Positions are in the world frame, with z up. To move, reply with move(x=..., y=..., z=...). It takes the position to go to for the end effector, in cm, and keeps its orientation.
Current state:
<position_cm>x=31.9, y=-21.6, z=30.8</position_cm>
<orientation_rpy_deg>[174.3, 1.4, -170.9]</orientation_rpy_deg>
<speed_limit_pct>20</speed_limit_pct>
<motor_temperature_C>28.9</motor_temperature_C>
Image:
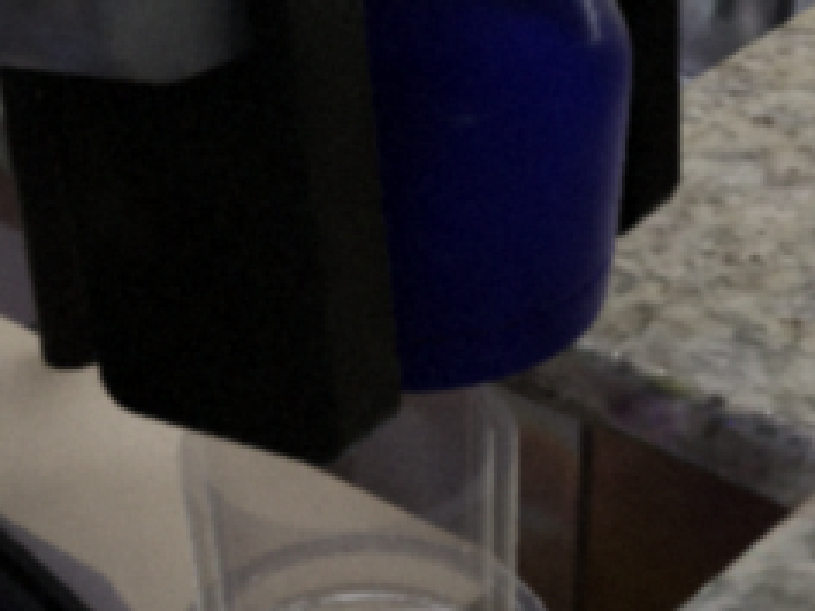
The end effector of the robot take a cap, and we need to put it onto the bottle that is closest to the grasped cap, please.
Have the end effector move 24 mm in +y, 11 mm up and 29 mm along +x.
move(x=34.8, y=-19.2, z=31.9)
